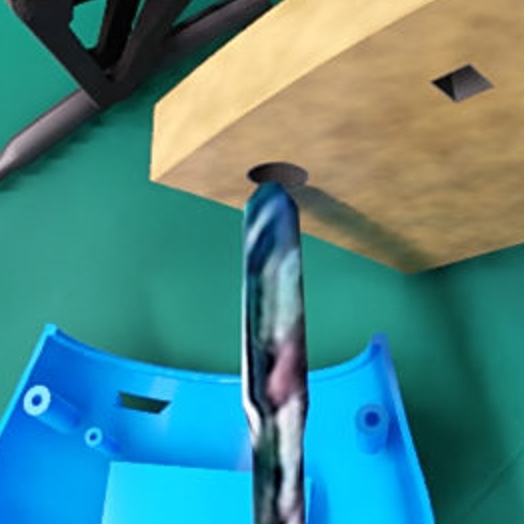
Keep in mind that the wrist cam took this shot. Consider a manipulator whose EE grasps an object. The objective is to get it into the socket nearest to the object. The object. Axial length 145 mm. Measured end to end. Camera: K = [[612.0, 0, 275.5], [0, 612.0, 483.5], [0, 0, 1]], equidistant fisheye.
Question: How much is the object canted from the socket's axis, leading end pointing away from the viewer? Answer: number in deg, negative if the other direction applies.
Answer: 6
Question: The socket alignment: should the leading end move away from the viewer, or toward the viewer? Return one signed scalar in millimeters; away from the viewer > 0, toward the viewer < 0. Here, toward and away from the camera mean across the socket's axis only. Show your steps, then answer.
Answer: Leading end at [271, 186], socket at [277, 175]
Gap along the axis ≈ 3.2 mm
Pushed straight in, it lands at [270, 175]
Its miss has a component of 0.8 px toward the viewer
Scale that way ≈ 2.18 px/mm
Offset = 0.8 / 2.18 = 0.4 mm
Final answer: 0.4
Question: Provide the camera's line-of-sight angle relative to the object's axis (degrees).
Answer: 55°
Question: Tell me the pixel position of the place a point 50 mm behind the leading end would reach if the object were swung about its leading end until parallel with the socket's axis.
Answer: [277, 405]
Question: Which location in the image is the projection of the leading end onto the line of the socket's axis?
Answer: [277, 187]
